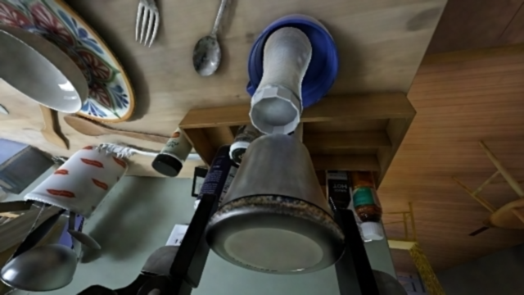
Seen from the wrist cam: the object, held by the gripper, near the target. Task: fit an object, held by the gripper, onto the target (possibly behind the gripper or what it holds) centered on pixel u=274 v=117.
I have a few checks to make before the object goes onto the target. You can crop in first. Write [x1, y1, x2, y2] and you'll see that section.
[150, 35, 410, 295]
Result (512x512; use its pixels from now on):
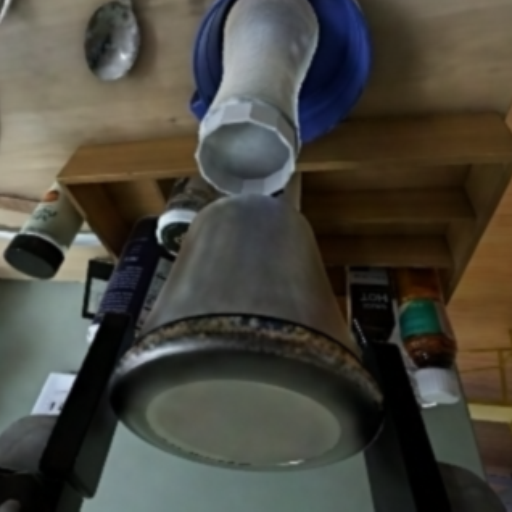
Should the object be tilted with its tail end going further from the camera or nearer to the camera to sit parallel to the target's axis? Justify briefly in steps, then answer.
If it were straight, the object would be seen about 52° from end-on
It's seen about 42° from end-on
Its tail end leans 52 - 42 = 10° nearer to the camera, so its leading end points further from the camera
Final answer: further
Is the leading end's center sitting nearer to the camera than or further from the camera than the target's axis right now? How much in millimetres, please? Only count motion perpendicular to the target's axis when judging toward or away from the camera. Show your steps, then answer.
Leading end at (249, 246), target at (244, 162)
Gap along the axis ≈ 39.7 mm
Pushed straight on, it lands at (260, 177)
Its miss has a component of 12.0 px further from the camera
Scale that way ≈ 1.75 px/mm
Offset = 12.0 / 1.75 = 6.9 mm
Final answer: further, 6.9 mm
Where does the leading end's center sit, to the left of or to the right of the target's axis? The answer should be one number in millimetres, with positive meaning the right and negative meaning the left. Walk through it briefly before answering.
Leading end at (249, 246), target at (244, 162)
Gap along the axis ≈ 39.7 mm
Pushed straight on, it lands at (260, 177)
Its miss has a component of 18.2 px to the right
Scale that way ≈ 2.25 px/mm
Offset = 18.2 / 2.25 = 8.1 mm
Final answer: 8.1
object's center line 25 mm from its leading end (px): (246, 299)
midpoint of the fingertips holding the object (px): (246, 326)
